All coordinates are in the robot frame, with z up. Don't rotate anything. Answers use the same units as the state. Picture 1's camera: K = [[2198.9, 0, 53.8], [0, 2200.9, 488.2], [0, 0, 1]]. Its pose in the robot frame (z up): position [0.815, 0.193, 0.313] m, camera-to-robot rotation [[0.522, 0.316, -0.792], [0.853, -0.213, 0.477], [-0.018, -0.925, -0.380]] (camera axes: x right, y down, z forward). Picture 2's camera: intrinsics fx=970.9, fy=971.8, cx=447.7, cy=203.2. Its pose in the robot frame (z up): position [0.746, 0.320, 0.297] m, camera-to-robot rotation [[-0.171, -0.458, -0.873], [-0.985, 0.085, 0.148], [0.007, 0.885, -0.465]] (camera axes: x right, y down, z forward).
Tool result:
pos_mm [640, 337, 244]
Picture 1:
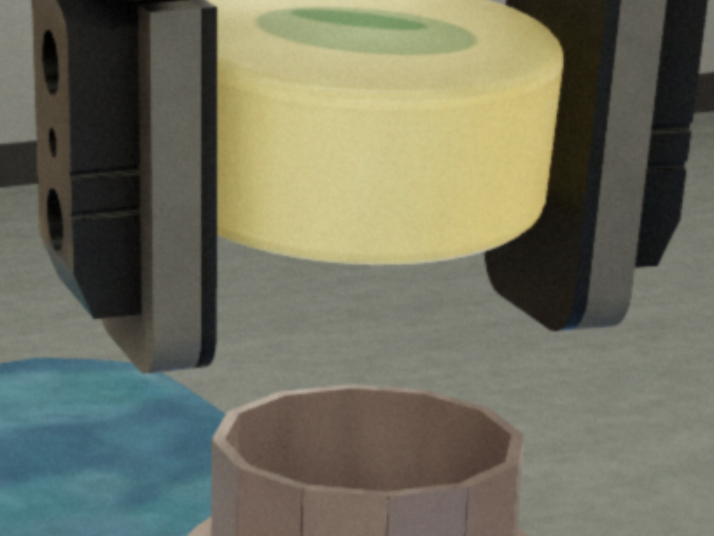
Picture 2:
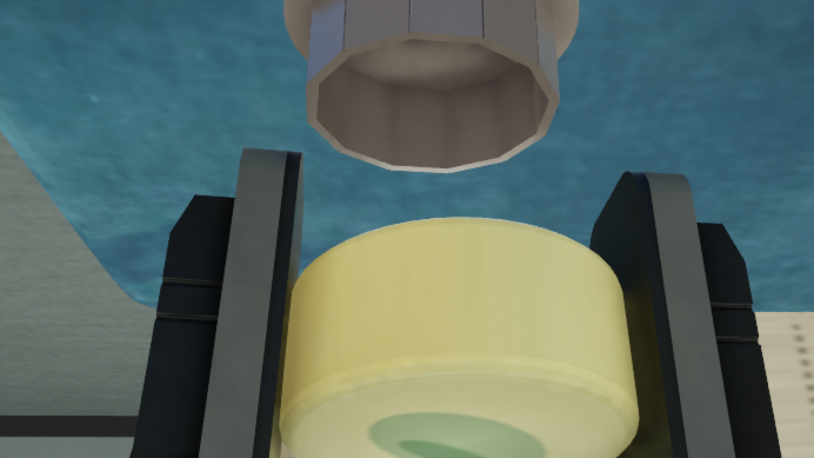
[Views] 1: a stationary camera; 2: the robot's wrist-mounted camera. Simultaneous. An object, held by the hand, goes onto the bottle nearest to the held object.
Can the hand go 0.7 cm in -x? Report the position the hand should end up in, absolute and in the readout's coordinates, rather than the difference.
[633, 337, 244]
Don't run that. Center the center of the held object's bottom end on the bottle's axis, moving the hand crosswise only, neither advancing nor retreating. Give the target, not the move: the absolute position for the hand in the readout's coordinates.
[641, 340, 244]
